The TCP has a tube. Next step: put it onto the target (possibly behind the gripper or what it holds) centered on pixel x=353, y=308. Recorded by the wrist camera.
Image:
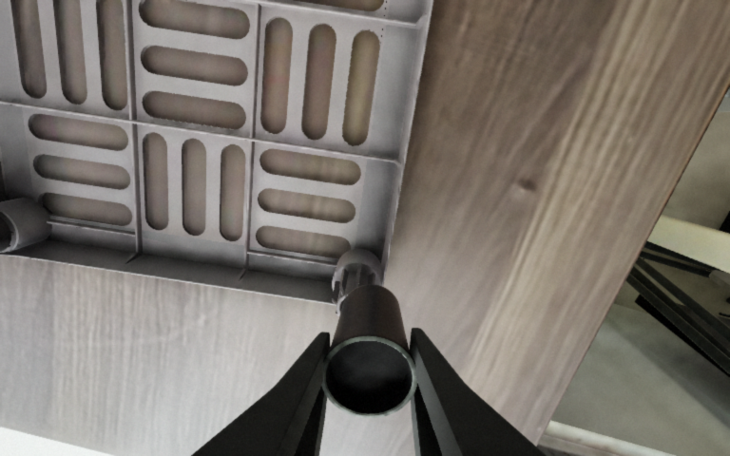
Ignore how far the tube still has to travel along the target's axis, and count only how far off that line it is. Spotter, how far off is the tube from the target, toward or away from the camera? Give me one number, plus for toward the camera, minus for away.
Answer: +3.4 mm

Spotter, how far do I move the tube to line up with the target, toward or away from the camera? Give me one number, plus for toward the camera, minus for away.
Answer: -3.4 mm

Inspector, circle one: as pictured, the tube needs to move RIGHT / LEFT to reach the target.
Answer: Left

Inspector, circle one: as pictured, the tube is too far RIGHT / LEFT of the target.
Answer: Right

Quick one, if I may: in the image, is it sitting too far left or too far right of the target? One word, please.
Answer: right
